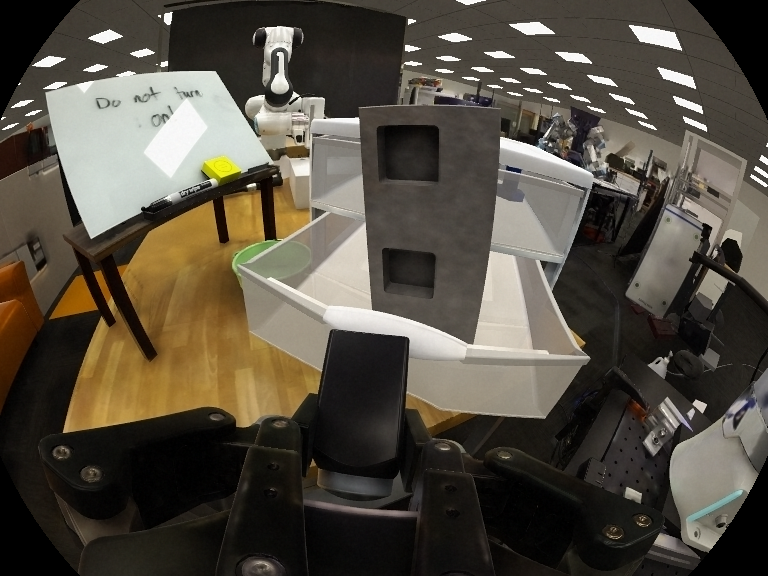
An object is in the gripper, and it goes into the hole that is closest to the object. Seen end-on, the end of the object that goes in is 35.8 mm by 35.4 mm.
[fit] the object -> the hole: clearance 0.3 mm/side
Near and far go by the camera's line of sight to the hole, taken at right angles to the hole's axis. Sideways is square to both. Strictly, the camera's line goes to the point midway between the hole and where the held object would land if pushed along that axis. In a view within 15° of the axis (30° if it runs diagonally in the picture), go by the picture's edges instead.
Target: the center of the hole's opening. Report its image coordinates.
(408, 274)
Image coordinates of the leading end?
(370, 348)
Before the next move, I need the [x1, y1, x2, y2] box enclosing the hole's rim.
[381, 247, 435, 299]
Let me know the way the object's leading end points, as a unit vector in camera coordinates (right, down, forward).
[0.11, -0.81, 0.58]
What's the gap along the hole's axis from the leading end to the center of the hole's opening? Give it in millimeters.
74 mm
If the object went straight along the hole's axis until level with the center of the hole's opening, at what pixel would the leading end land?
(408, 274)
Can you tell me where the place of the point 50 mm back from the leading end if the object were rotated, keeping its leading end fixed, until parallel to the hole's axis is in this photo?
(326, 435)
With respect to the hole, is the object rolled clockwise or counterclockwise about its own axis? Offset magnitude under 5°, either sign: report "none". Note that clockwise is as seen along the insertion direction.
Clockwise
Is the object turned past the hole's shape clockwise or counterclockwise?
clockwise
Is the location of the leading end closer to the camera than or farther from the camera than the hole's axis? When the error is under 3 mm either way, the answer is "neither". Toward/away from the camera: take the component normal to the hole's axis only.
neither
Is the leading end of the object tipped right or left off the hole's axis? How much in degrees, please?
Left, 17°
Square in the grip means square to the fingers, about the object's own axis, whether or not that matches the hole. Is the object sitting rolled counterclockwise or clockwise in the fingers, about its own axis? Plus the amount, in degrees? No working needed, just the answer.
Counterclockwise, 8°
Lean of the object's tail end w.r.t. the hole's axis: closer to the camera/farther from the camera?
Farther
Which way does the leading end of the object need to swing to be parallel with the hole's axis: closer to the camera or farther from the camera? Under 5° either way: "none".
Farther
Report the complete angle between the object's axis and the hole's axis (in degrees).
24°
